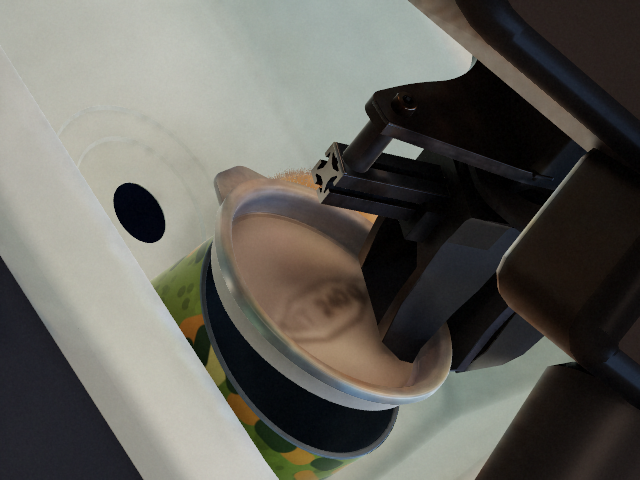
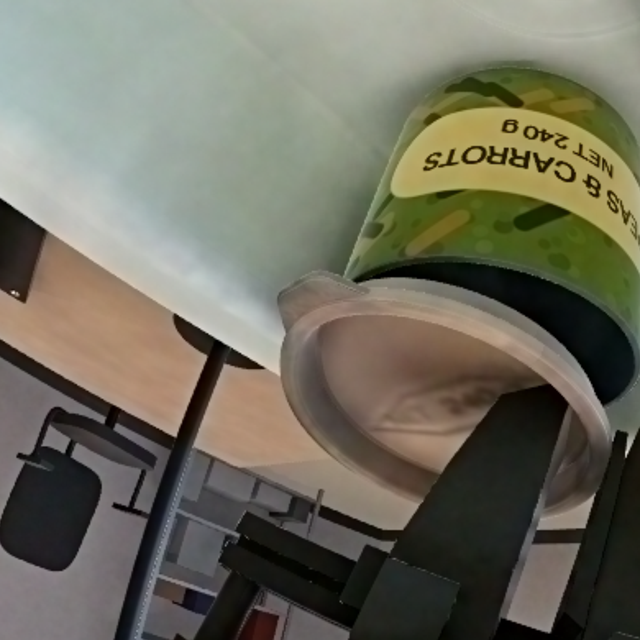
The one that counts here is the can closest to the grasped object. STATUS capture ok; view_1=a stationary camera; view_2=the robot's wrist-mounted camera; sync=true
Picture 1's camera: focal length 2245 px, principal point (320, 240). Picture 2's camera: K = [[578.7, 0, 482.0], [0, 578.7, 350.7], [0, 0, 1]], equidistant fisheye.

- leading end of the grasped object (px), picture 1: (315, 310)
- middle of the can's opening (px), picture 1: (304, 335)
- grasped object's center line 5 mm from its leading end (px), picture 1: (327, 296)
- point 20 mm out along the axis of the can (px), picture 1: (361, 297)
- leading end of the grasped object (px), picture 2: (449, 396)
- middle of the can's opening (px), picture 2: (483, 358)
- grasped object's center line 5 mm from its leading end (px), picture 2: (441, 416)
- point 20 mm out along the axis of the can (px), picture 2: (465, 451)
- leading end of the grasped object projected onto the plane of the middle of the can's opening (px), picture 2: (459, 353)
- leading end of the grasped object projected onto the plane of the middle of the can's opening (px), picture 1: (288, 327)

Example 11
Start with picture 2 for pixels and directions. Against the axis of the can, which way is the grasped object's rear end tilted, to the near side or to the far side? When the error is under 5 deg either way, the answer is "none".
near side

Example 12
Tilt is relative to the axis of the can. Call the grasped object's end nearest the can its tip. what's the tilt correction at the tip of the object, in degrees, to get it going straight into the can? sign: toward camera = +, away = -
+11.3°

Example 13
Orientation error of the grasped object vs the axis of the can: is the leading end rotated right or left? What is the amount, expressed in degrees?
right, 7.2 deg

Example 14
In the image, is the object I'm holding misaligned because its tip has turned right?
Yes

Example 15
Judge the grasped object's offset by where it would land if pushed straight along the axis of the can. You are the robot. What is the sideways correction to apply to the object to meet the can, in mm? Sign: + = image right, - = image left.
+5 mm

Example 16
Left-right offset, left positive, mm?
5 mm

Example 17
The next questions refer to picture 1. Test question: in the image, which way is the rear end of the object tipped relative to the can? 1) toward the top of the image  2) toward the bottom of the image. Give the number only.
1

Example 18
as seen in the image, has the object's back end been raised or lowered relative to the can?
it's been raised.
